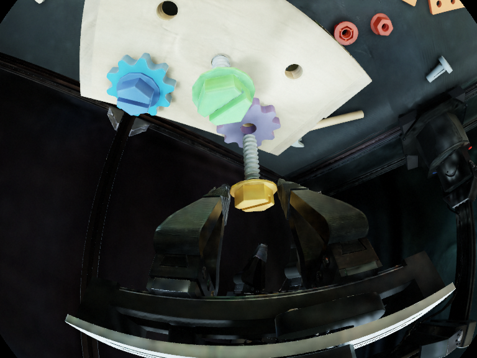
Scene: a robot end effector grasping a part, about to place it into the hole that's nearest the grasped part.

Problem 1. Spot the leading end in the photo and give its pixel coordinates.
[248, 137]

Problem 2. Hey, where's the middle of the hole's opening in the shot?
[248, 128]

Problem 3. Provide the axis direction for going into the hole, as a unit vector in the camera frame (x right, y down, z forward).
[-0.03, -0.88, 0.47]

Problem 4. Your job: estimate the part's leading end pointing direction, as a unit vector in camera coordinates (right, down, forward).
[-0.03, -0.89, 0.46]

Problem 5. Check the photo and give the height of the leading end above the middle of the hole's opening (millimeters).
6.2 mm

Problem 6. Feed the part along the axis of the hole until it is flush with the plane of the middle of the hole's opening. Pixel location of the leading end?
[248, 132]

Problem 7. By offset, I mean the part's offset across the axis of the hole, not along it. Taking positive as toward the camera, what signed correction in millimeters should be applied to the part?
+4.4 mm

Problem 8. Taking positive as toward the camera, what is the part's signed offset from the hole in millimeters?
-4.4 mm

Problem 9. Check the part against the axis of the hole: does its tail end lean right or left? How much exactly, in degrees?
0 deg

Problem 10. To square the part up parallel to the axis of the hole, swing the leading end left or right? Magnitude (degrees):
0 deg
